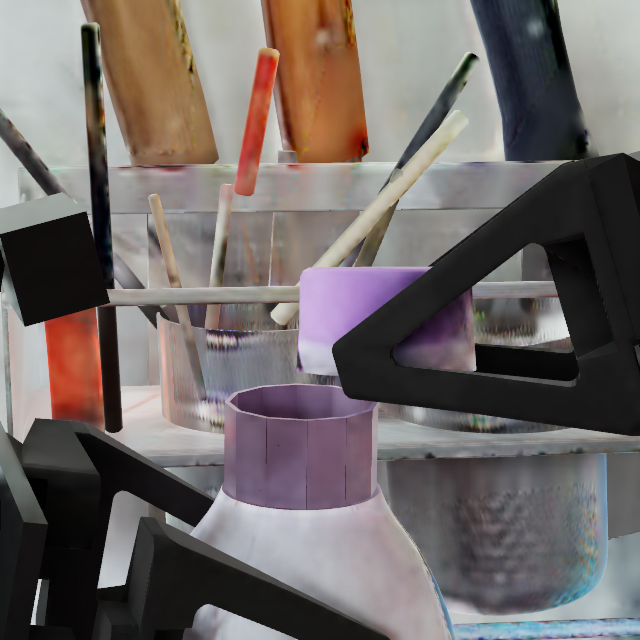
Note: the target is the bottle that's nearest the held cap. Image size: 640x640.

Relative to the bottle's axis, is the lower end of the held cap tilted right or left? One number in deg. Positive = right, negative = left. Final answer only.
1
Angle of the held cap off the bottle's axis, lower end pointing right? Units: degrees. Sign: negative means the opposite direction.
1
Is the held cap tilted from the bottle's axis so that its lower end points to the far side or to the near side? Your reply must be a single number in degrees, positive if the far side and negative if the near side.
-9
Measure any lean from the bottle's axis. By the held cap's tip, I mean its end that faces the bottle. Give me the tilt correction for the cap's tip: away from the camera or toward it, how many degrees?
Away from the camera, 9°
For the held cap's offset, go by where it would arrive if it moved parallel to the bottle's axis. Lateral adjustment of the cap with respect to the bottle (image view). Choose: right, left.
Left
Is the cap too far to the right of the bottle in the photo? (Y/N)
Y
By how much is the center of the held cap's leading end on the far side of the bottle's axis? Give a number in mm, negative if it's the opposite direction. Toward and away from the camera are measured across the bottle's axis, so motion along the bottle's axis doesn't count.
-7
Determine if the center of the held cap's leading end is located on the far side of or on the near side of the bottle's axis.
Near side
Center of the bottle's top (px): x=302, y=400
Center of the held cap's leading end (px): x=386, y=371
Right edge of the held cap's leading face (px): x=476, y=370
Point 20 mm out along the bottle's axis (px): x=302, y=330
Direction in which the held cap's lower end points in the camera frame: [0.00, 1.00, 0.04]
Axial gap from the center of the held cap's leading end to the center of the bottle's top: 10 mm
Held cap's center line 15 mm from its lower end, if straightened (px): x=387, y=317
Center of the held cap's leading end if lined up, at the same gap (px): x=302, y=364
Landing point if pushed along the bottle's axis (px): x=385, y=408
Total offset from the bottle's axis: 24 mm
